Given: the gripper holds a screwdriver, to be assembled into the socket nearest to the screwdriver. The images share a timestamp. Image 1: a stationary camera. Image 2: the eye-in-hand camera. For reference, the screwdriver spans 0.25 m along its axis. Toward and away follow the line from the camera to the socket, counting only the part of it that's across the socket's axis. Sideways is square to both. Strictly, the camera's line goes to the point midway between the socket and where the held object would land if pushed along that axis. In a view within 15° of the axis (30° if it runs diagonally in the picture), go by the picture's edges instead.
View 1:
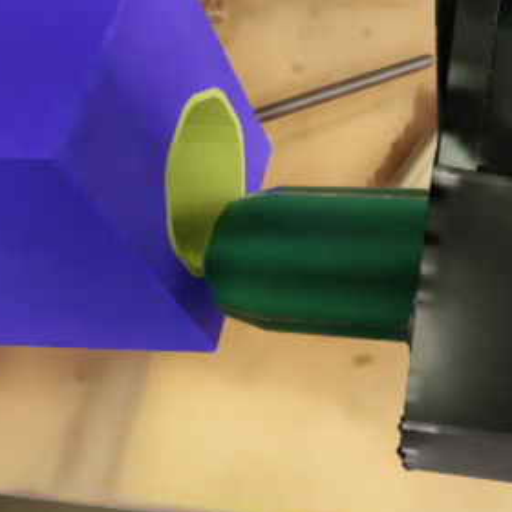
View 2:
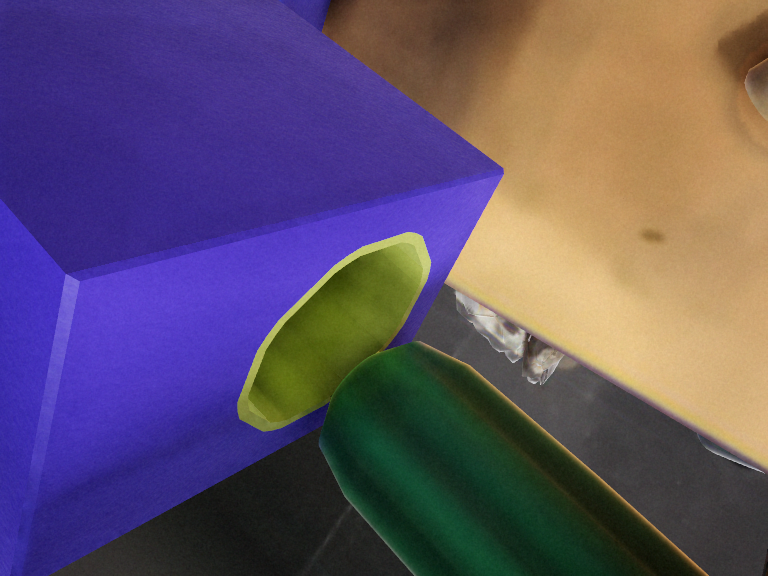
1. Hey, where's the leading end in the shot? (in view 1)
(216, 254)
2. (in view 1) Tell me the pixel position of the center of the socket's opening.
(208, 181)
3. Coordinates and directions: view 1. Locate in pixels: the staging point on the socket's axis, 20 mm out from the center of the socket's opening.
(331, 184)
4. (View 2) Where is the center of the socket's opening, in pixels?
(341, 335)
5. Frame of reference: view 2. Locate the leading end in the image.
(358, 381)
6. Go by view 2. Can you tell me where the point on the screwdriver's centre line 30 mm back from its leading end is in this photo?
(531, 552)
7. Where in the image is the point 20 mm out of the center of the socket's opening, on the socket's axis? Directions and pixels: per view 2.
(463, 453)
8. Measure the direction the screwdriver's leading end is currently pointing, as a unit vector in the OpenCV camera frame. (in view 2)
[-0.69, -0.63, 0.36]
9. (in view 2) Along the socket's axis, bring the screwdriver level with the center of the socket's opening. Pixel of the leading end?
(349, 373)
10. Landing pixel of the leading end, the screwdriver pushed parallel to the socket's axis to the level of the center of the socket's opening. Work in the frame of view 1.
(206, 254)
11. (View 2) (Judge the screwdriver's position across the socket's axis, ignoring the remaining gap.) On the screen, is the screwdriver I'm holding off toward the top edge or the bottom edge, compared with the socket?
bottom
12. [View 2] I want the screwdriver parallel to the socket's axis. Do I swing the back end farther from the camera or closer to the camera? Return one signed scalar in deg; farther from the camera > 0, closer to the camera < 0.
-1
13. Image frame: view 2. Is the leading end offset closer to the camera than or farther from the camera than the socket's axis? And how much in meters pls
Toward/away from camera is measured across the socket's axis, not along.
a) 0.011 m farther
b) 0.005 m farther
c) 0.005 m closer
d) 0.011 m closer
a
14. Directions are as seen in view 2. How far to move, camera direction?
11 mm toward the camera.
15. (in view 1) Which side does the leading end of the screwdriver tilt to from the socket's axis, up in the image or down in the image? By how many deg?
Up, 1°
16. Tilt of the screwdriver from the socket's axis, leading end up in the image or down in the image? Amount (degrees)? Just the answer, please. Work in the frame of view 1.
Up, 1°
